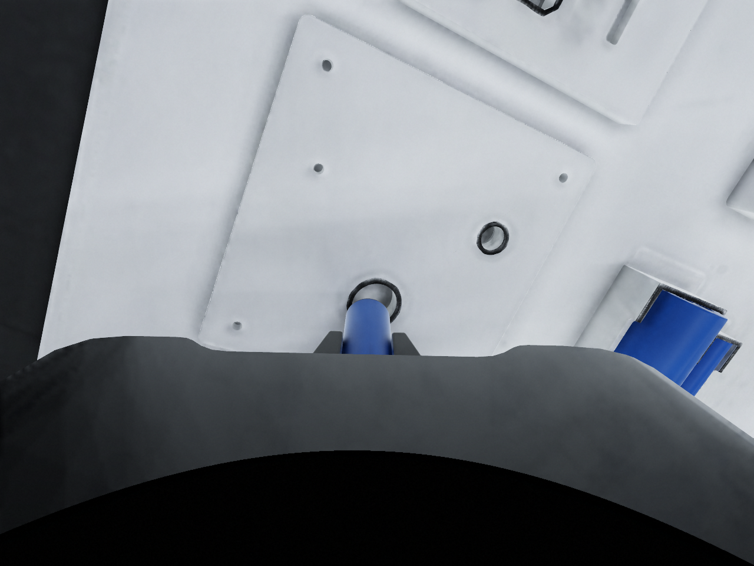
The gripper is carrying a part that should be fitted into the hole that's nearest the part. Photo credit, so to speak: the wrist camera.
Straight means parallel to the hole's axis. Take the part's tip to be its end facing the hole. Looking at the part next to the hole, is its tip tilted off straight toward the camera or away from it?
Its tip is tilted off away from the camera.
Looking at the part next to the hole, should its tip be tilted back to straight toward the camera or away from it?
Its tip should be tilted back toward the camera.
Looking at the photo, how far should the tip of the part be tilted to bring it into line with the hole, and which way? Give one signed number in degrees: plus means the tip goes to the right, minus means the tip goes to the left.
-9.6°
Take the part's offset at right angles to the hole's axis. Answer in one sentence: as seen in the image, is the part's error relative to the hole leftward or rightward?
Its error is leftward.
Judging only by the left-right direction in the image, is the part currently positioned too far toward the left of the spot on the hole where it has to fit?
Yes
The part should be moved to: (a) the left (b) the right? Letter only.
b
